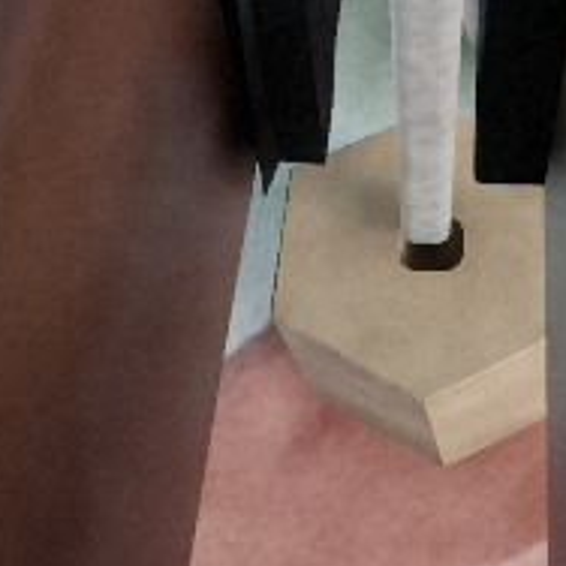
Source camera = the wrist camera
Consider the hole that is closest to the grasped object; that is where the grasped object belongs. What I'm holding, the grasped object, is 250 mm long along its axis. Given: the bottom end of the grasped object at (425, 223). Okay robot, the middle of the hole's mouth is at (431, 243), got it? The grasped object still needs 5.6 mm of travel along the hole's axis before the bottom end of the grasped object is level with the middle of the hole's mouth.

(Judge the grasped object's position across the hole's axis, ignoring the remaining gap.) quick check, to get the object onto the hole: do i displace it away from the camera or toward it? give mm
toward the camera, 1 mm
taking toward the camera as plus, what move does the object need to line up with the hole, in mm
+1 mm
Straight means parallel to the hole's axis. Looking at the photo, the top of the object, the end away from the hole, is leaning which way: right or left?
right
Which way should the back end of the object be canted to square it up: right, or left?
It should be canted left.
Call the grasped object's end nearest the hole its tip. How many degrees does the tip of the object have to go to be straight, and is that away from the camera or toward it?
7°, toward the camera
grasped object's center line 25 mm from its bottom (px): (426, 160)
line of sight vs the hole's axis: 25°
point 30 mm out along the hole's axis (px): (414, 149)
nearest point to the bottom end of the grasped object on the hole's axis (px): (428, 228)
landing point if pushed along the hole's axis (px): (428, 238)
